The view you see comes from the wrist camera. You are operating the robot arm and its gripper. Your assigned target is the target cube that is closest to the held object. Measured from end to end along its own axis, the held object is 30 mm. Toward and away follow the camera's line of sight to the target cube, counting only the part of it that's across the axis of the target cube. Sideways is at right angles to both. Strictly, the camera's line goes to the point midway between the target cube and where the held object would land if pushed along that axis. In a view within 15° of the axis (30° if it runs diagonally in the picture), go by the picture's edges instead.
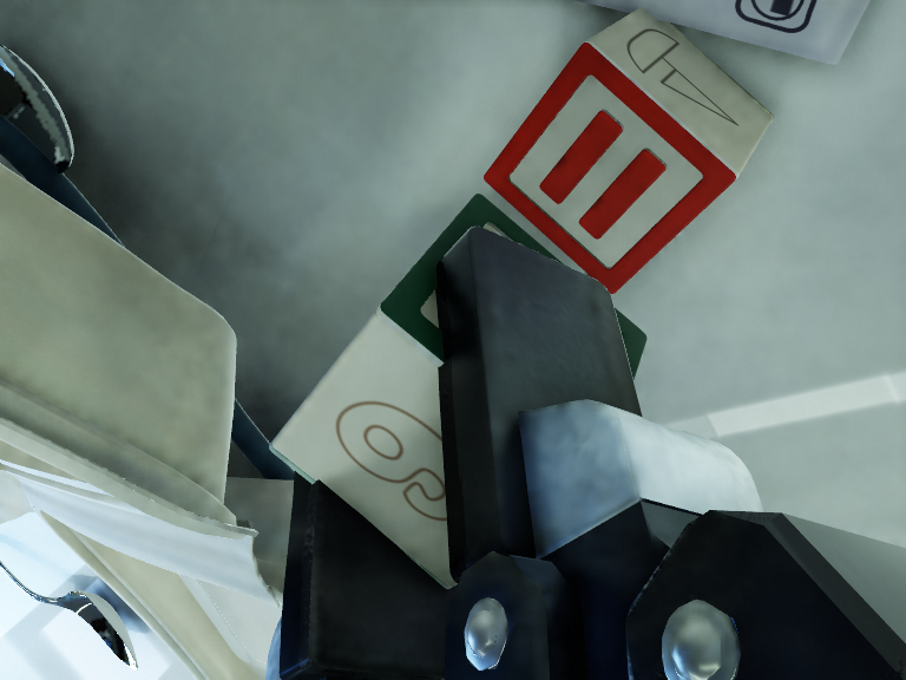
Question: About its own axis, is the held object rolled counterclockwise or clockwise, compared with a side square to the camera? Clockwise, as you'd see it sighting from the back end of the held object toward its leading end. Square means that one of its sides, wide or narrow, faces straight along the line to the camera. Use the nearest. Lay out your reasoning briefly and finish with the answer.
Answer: Across its leading end, its midline runs from (420, 262) to (578, 394)
Square to the camera, that would run from (412, 275) to (589, 383)
So it's rolled about 11° clockwise
So: clockwise
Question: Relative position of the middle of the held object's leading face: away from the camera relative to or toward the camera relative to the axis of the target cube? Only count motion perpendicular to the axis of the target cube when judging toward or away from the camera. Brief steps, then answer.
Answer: Leading end at (500, 329), target cube at (598, 178)
Gap along the axis ≈ 25.9 mm
Pushed straight on, it lands at (565, 253)
Its miss has a component of 78.5 px away from the camera
Scale that way ≈ 5.51 px/mm
Offset = 78.5 / 5.51 = 14.2 mm
So: away
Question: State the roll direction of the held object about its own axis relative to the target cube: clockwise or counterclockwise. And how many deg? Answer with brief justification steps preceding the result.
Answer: Across its leading end, its midline runs from (420, 262) to (578, 394)
Matched to the target cube, that would run from (419, 264) to (580, 392)
So it's rolled about 1° clockwise
So: clockwise, 1°
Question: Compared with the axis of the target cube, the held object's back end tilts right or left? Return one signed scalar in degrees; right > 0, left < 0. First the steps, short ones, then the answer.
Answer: Leading end at (500, 329)
30 mm back along its center line: (417, 466)
If it were straight, that would be at (391, 455)
The difference has a component of 25.9 px right
At about 8.74 px/mm, that's 25.9 / 8.74 = 3.0 mm
Its back end leans asin(3.0 / 30) = 6° that way, so its leading end points left
So: 6
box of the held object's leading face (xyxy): [371, 190, 649, 443]
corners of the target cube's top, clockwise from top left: (583, 38), (739, 177), (611, 298), (479, 179)
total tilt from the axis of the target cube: 6°
